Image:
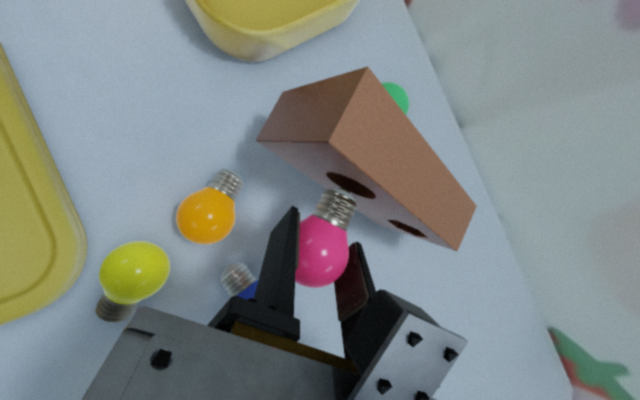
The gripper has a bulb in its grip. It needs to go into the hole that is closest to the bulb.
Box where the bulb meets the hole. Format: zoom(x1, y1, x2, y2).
zoom(240, 130, 430, 320)
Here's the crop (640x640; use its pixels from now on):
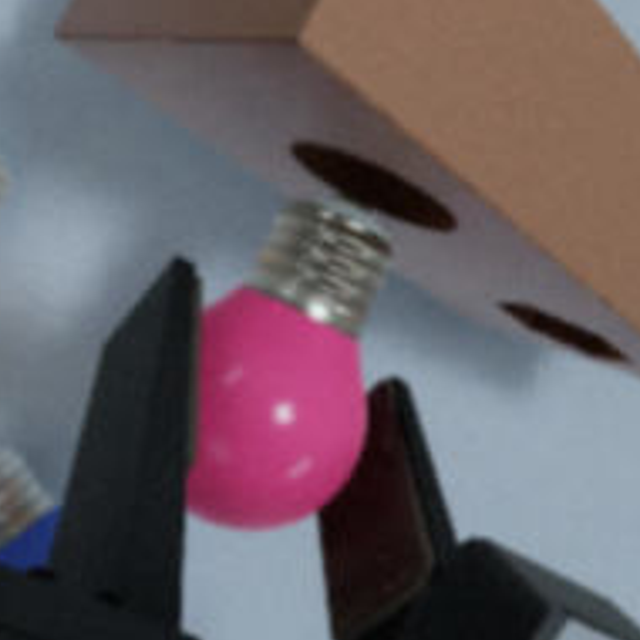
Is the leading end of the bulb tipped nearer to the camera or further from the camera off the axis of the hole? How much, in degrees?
nearer, 1°
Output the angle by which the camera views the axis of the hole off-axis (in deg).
77°
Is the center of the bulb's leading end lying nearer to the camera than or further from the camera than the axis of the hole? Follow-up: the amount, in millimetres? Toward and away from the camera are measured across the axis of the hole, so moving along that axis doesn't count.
Can't tell exactly from this view: probably between 14 mm nearer and 1 mm nearer. I'd look again from closer, or from another side.
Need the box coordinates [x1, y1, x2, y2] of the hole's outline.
[290, 142, 457, 231]
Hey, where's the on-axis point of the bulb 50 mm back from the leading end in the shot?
(241, 432)
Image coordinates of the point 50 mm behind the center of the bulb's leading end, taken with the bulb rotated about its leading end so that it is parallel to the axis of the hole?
(238, 431)
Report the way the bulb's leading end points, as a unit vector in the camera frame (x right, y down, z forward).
[0.44, -0.89, 0.11]
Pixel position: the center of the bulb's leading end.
(354, 199)
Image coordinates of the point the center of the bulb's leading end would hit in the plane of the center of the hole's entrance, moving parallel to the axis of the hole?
(364, 180)
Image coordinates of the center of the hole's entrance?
(372, 188)
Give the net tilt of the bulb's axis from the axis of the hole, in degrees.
1°
